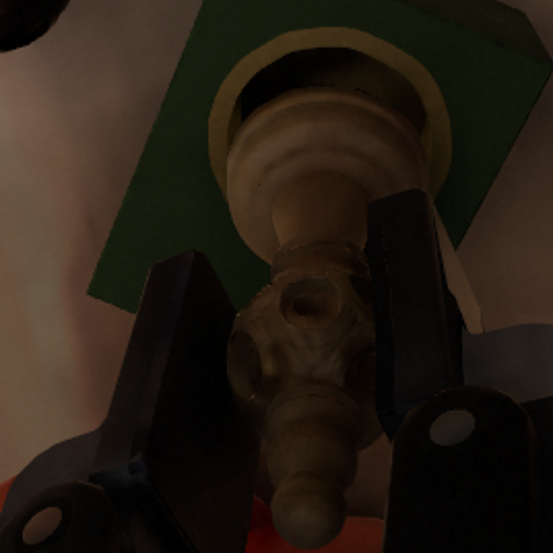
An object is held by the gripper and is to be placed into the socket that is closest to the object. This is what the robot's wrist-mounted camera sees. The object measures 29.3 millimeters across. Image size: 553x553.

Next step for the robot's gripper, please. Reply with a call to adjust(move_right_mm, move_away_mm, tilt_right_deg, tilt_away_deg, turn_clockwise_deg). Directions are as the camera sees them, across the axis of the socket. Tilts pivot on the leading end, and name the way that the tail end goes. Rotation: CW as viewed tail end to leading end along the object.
adjust(-0.3, -2.9, -1, -9, 0)
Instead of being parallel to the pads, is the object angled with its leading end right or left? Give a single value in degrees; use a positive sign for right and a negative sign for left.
0
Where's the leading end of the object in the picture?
(327, 170)
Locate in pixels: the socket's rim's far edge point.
(317, 237)
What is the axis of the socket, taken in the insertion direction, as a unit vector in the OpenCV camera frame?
[0.11, -0.34, 0.93]
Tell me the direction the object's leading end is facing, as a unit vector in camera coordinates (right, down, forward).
[0.10, -0.49, 0.86]
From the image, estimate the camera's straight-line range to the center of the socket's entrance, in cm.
16.7 cm
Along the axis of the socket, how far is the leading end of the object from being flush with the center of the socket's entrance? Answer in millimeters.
3.4 mm
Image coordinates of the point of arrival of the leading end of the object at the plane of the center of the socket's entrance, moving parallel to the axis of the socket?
(328, 163)
